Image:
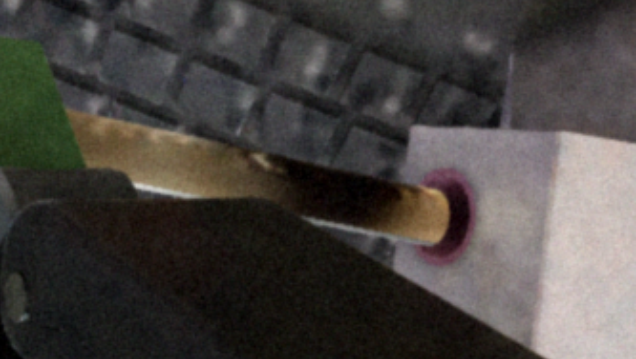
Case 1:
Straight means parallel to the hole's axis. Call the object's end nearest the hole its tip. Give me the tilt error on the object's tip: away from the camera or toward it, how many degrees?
Toward the camera, 3°
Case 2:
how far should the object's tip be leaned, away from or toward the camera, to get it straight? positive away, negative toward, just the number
+3°
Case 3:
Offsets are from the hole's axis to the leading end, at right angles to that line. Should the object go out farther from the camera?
Yes
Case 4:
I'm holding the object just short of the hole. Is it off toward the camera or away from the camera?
It's off toward the camera.
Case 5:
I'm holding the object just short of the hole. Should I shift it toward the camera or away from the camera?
I should shift it away from the camera.
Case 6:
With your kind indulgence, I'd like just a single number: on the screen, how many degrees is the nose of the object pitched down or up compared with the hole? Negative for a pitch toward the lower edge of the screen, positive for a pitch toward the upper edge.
-4°
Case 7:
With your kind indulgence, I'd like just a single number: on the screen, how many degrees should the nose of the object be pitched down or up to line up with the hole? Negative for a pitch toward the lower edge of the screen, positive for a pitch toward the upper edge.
+4°
